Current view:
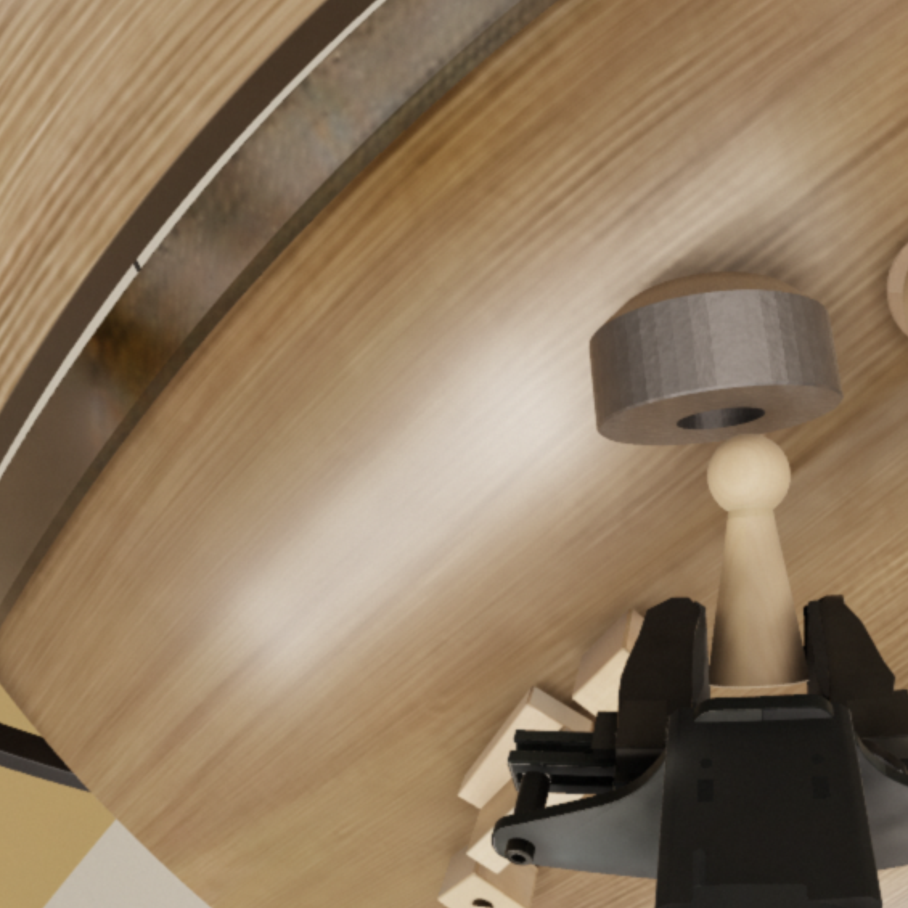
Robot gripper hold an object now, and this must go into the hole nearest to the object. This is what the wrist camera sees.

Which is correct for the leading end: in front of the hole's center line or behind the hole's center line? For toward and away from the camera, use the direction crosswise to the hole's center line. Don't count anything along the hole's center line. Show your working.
Leading end at (746, 434), hole at (721, 418)
Gap along the axis ≈ 6.0 mm
Pushed straight in, it lands at (743, 410)
Its miss has a component of 4.8 px toward the viewer
Scale that way ≈ 0.84 px/mm
Offset = 4.8 / 0.84 = 5.7 mm
So: In front

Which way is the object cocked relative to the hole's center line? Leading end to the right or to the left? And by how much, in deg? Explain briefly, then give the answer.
Leading end at (746, 434)
50 mm back along its center line: (756, 639)
If it were straight, that would be at (776, 637)
The difference has a component of 19.9 px to the left
At about 4.19 px/mm, that's 19.9 / 4.19 = 4.7 mm
Its tail end leans asin(4.7 / 50) = 5° that way, so its leading end points to the right
So: Right, 5 degrees

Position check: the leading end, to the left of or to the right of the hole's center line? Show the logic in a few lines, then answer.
Leading end at (746, 434), hole at (721, 418)
Gap along the axis ≈ 6.0 mm
Pushed straight in, it lands at (743, 410)
Its miss has a component of 23.4 px to the right
Scale that way ≈ 3.98 px/mm
Offset = 23.4 / 3.98 = 5.9 mm
So: Right
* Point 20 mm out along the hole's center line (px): (731, 496)
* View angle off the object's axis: 79 degrees
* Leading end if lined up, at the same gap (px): (724, 441)
